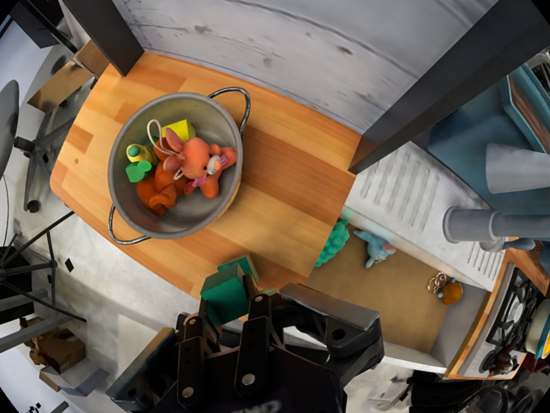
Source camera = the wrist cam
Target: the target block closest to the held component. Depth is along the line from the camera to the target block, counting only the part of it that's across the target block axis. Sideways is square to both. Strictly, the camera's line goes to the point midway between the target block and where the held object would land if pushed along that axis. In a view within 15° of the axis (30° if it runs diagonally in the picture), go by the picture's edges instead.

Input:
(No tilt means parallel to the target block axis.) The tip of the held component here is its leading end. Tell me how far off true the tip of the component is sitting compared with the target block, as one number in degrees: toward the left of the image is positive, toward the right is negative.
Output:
10°
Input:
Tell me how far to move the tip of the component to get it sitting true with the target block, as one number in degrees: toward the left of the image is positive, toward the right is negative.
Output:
-10°
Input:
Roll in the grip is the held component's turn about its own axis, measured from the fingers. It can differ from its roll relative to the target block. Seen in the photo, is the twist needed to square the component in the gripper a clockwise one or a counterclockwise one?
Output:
It's a clockwise twist.
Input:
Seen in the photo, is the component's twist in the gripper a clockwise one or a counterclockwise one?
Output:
It's a counterclockwise twist.
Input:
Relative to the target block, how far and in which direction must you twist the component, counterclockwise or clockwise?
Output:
Twist it 6° clockwise.
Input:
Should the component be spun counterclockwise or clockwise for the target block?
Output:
Clockwise
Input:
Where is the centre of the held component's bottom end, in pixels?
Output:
(230, 285)
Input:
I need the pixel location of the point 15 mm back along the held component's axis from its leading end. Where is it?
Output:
(229, 293)
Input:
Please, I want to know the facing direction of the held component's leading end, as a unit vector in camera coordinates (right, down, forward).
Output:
[-0.14, -0.08, 0.99]
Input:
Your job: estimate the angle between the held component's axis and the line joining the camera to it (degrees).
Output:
25°
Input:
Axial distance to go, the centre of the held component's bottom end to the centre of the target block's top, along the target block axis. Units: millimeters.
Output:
Can't tell exactly from this far: about 16 to 38 mm. A closer look would help.
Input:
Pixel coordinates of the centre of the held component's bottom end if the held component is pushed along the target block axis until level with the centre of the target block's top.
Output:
(235, 276)
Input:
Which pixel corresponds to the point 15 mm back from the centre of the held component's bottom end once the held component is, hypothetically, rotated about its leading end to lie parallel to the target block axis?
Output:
(227, 290)
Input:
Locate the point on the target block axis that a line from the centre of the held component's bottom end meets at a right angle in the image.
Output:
(232, 285)
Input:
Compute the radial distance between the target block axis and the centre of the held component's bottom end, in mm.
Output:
2 mm
